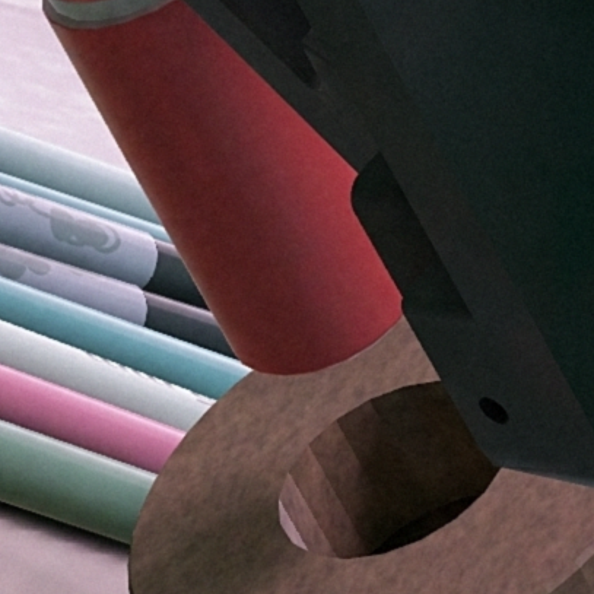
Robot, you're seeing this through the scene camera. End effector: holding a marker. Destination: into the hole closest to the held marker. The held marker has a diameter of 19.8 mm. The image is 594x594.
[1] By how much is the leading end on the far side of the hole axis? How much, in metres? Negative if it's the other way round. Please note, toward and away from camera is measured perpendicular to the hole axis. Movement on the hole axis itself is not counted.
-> 0.0036

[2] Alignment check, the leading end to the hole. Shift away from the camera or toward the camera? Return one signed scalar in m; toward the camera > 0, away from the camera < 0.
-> 0.0036

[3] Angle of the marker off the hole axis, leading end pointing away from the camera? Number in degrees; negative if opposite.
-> 0.5

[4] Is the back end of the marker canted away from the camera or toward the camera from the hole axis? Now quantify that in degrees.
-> toward, 0.5°

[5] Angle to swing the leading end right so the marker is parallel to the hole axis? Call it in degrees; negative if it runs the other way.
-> 0.2

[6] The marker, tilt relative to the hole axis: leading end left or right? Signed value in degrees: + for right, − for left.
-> -0.2
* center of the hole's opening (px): (394, 467)
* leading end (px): (329, 312)
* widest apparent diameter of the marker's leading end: 206 px
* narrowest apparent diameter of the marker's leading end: 114 px
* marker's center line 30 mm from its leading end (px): (201, 73)
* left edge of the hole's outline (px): (282, 529)
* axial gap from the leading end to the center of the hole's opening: 0.0173 m
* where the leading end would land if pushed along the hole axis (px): (399, 440)
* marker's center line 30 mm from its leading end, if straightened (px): (199, 73)
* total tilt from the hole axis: 0.5°
